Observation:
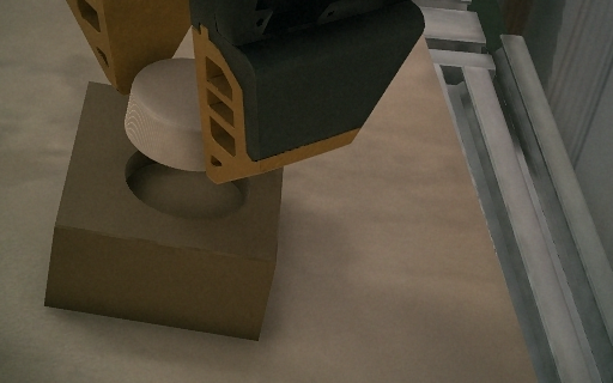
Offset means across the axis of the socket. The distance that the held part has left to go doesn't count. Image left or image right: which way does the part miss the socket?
Image left
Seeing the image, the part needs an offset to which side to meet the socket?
The right
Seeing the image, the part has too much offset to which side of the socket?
The left
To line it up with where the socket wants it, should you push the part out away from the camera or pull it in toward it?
Push out
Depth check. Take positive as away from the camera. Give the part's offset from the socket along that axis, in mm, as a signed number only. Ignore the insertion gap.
-4.1
